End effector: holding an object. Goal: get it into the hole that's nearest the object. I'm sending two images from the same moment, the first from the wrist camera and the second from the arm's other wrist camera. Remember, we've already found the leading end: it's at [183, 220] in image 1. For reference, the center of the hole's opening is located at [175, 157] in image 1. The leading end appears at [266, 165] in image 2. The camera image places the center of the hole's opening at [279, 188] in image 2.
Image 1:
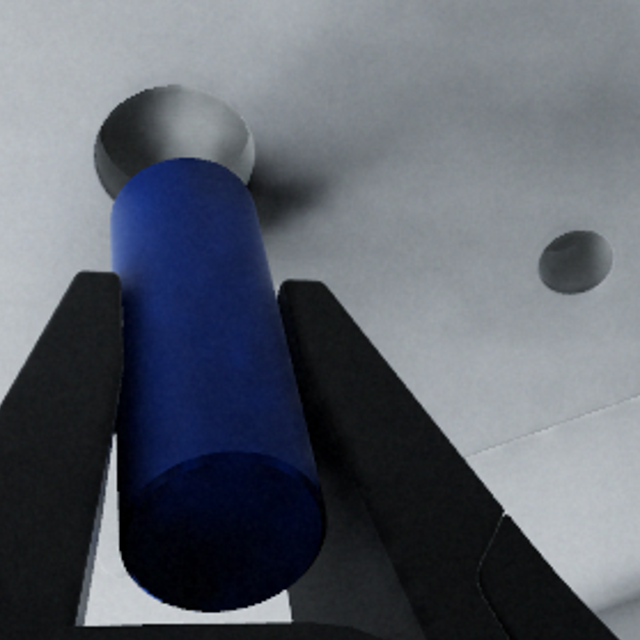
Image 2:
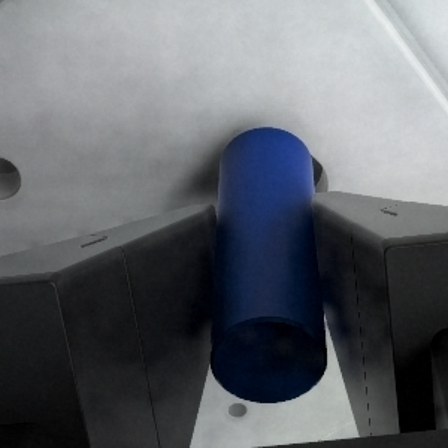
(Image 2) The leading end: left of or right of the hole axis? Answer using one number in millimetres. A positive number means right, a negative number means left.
-1.7
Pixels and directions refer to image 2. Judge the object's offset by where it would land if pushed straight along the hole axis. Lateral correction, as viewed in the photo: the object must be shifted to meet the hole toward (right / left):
Right
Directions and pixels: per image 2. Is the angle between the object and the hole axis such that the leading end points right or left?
Right
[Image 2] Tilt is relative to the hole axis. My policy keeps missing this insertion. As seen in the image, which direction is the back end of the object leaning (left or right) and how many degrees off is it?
Left, 3.1 degrees
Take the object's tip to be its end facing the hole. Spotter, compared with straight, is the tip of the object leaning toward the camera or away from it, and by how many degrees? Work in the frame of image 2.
Toward the camera, 2.3°
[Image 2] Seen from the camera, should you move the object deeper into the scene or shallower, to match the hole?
Deeper
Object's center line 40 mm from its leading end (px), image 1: [214, 460]
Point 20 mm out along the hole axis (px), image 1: [174, 258]
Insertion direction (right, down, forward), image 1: [-0.11, -0.44, 0.89]
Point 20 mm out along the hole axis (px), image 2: [287, 253]
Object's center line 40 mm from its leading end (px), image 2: [268, 319]
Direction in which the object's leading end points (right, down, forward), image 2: [-0.03, -0.54, 0.84]
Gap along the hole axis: 2.3 mm
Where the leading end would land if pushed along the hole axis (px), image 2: [265, 158]
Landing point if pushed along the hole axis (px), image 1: [183, 209]
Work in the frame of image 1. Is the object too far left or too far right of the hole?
right
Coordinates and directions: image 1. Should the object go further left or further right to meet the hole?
left
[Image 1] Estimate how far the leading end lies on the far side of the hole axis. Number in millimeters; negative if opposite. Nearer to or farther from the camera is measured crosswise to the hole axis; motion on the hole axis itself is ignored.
6.7
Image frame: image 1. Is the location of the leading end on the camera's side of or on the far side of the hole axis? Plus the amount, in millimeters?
Far side, 6.7 mm
